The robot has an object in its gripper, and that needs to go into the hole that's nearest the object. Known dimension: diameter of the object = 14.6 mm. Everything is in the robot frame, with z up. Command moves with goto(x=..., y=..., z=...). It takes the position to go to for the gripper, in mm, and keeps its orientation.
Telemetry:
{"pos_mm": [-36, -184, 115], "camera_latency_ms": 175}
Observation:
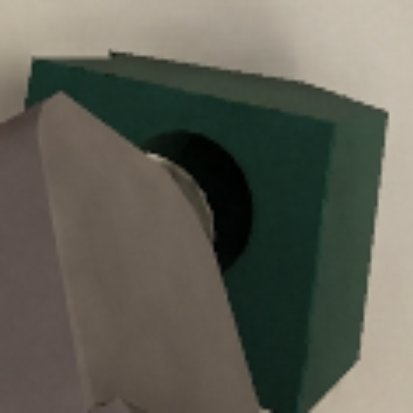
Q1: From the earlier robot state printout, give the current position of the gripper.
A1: [-36, -184, 115]
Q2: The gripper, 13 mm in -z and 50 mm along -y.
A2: goto(x=-36, y=-234, z=102)
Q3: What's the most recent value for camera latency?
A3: 175 ms
